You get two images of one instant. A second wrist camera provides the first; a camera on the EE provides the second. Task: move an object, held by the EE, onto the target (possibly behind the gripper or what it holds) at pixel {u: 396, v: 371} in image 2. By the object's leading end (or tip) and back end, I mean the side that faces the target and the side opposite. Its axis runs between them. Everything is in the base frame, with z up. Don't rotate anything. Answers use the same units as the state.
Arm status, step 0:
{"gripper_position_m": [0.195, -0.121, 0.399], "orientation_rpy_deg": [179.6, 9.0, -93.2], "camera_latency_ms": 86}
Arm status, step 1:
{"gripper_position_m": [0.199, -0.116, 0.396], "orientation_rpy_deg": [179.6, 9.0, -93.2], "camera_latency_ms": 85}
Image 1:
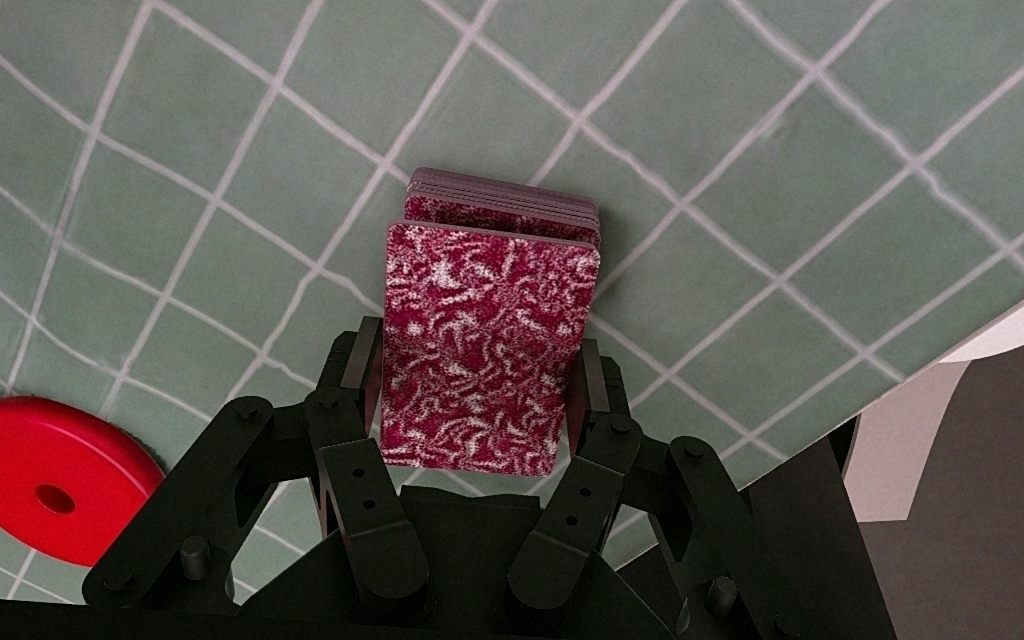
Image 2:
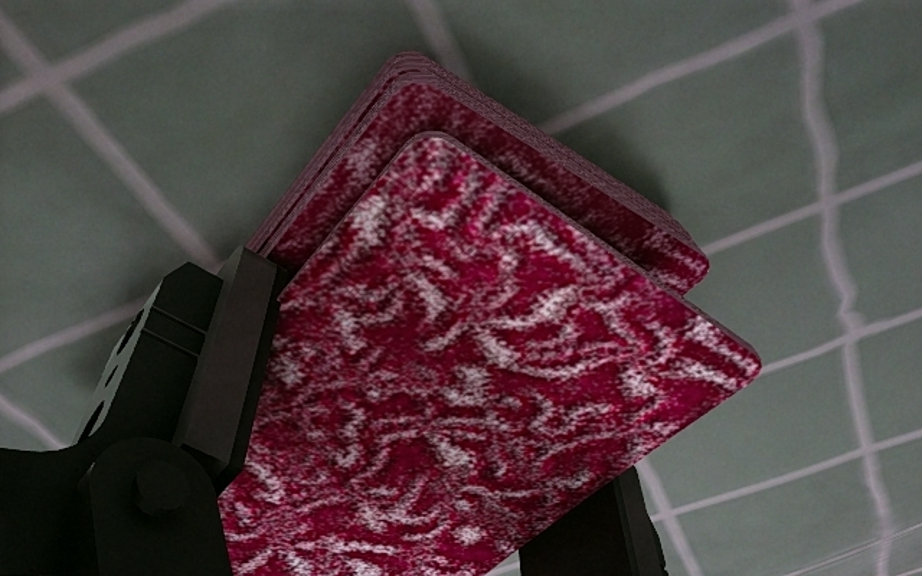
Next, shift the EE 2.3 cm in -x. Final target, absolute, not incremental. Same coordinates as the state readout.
[0.176, -0.116, 0.396]
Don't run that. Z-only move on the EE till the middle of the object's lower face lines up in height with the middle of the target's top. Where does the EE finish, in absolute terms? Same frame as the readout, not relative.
[0.199, -0.116, 0.383]
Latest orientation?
[179.6, 9.0, -93.2]
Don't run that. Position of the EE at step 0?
[0.195, -0.121, 0.399]
